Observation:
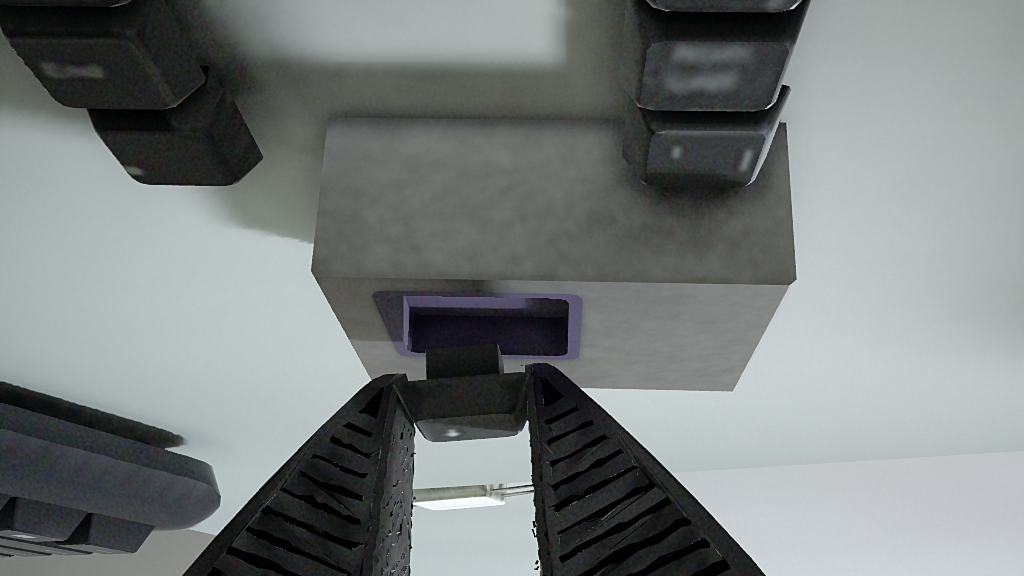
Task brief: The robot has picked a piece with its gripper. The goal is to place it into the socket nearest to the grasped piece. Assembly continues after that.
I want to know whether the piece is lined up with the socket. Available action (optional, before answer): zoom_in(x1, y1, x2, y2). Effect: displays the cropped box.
zoom_in(300, 170, 650, 520)
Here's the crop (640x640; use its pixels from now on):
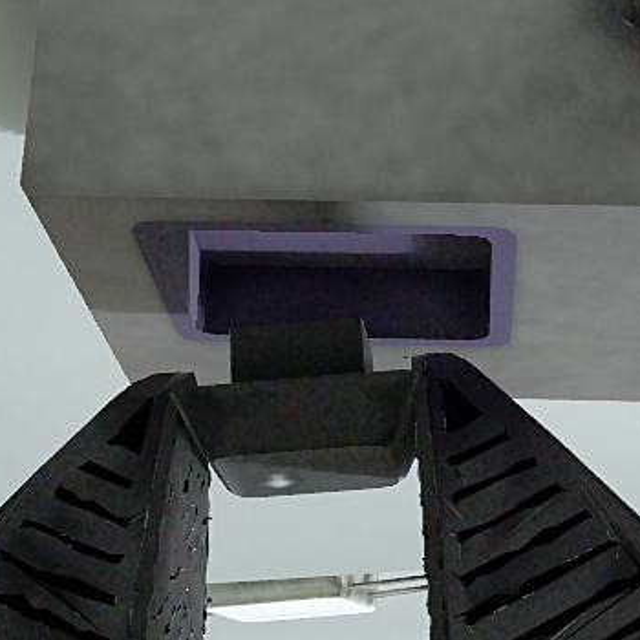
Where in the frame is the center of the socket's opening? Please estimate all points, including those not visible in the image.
[333, 288]
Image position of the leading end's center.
[302, 342]
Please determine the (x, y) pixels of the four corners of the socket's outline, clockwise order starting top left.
[155, 229], [492, 235], [489, 340], [198, 334]
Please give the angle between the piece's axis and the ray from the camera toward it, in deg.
73°
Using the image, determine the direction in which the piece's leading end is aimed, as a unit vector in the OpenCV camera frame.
[-0.06, -0.93, 0.35]
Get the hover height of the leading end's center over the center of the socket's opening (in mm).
3.4 mm
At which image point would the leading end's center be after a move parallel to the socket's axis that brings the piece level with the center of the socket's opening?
[304, 300]
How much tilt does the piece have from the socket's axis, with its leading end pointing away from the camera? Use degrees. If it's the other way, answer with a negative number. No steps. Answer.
0
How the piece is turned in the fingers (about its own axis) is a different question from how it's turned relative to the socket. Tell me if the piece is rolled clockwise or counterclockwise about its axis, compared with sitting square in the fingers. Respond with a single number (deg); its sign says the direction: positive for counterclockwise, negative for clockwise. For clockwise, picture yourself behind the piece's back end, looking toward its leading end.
0
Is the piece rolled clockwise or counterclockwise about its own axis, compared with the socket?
counterclockwise
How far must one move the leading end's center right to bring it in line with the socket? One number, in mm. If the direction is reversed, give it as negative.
2.2
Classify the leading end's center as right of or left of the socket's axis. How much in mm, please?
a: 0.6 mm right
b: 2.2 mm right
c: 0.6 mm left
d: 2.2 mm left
d
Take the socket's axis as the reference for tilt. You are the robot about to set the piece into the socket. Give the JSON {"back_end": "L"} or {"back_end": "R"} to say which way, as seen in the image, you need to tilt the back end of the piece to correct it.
{"back_end": "L"}
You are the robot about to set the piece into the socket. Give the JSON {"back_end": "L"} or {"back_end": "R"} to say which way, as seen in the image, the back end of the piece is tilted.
{"back_end": "R"}
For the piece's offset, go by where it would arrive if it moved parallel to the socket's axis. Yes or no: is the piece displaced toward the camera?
No
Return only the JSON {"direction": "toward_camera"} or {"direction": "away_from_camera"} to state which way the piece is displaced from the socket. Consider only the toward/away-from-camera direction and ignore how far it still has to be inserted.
{"direction": "away_from_camera"}
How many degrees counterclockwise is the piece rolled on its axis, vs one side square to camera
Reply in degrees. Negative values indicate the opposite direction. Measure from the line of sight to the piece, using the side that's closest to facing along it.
6
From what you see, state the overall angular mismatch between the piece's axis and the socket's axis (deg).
6°
